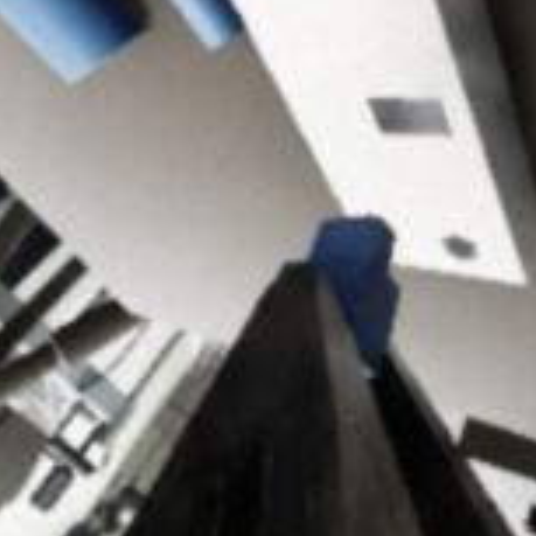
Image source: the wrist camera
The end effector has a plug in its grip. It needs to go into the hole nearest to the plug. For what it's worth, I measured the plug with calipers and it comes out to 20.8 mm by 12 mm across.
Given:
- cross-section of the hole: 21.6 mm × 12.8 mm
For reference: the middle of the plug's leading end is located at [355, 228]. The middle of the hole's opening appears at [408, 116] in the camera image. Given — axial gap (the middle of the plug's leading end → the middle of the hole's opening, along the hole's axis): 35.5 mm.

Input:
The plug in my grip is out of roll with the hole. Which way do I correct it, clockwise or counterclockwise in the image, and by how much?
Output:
Clockwise, by 7°.
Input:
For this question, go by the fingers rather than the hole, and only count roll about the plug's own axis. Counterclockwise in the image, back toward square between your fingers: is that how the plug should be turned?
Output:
Yes
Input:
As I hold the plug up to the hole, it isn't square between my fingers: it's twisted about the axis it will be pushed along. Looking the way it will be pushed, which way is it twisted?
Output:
Clockwise
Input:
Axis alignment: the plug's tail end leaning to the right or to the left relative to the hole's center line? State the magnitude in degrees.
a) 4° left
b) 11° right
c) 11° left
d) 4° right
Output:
b
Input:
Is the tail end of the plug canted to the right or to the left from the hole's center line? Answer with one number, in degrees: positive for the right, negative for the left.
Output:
11
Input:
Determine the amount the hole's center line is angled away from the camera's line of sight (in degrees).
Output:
47
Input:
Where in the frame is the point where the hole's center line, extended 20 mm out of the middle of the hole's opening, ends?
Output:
[376, 171]
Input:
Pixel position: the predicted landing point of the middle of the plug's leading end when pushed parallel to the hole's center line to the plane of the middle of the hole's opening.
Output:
[415, 120]
